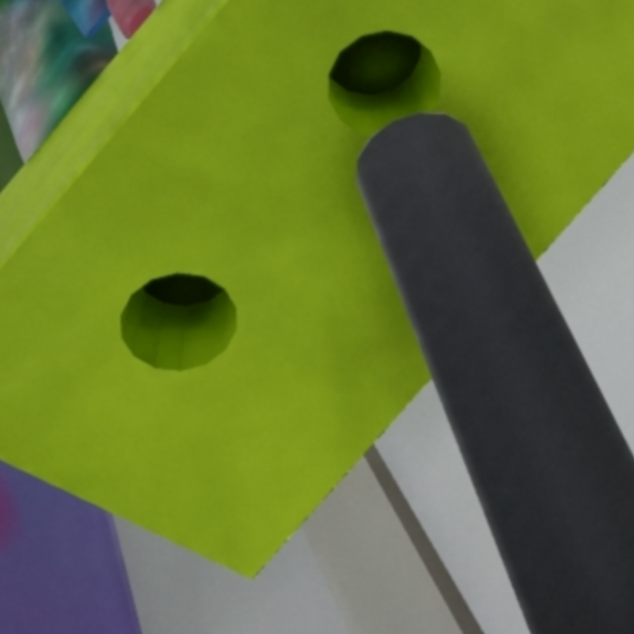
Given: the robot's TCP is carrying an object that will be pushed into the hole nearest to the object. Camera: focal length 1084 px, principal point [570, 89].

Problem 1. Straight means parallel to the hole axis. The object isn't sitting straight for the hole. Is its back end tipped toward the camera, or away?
Away
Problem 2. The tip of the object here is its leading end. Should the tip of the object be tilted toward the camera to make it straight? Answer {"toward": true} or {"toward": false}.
{"toward": false}
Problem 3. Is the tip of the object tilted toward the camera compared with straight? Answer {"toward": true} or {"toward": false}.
{"toward": true}
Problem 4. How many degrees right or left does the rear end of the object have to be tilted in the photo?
2.6° left.
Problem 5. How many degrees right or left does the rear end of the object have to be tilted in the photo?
2.6° left.
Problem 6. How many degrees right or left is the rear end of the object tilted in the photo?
2.6° right.
